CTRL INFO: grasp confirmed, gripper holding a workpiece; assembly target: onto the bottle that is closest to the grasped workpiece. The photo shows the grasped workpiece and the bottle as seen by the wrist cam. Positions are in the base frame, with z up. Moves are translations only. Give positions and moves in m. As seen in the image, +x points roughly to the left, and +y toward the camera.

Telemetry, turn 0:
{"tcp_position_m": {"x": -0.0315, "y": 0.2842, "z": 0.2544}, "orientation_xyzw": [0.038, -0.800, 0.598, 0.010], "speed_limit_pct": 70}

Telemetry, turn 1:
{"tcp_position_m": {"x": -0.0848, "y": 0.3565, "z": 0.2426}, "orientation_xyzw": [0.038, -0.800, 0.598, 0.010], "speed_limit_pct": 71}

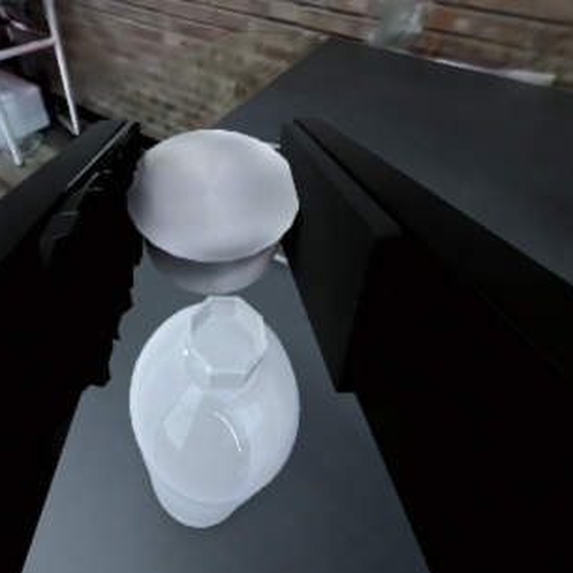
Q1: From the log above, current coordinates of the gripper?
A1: {"x": -0.0848, "y": 0.3565, "z": 0.2426}
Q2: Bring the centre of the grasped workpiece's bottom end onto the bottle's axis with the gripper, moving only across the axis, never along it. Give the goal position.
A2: {"x": -0.0927, "y": 0.3598, "z": 0.2426}
